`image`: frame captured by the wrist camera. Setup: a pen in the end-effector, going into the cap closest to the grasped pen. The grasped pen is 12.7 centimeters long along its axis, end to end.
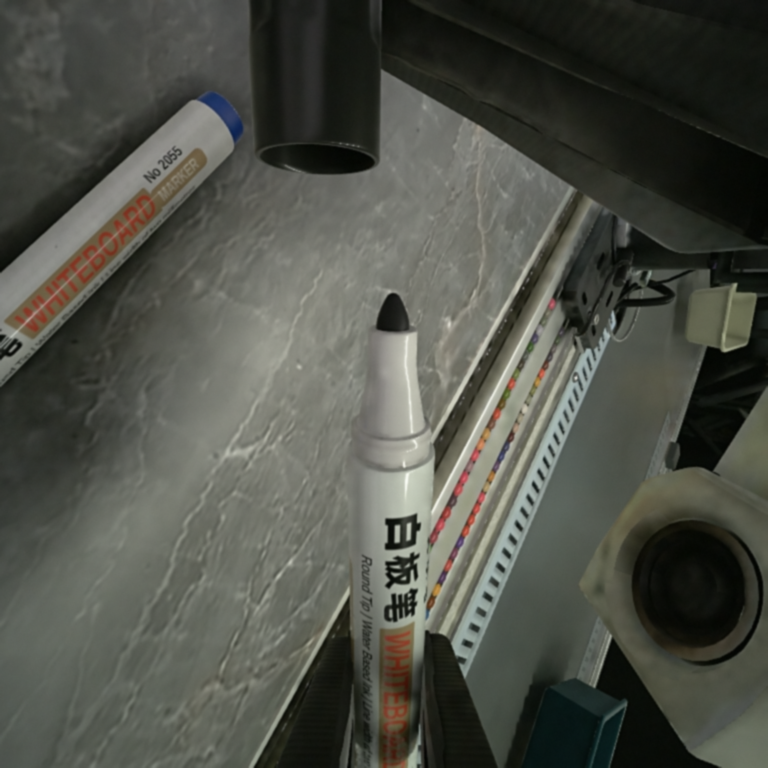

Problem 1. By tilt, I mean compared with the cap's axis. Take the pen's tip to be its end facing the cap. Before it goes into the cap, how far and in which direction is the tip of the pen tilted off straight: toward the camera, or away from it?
6° toward the camera
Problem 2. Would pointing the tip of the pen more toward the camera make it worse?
Yes
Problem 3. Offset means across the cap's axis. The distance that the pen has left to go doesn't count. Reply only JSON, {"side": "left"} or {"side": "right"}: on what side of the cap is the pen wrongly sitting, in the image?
{"side": "right"}
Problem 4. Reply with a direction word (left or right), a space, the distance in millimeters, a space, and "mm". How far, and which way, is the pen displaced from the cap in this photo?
right 9.3 mm
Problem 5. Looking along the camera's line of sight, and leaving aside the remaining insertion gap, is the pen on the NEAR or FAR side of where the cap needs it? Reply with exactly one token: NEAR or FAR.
FAR
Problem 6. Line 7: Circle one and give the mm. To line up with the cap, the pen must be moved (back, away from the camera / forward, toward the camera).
Forward, toward the camera, 4.6 mm
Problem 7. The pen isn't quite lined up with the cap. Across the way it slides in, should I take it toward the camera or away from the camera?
toward
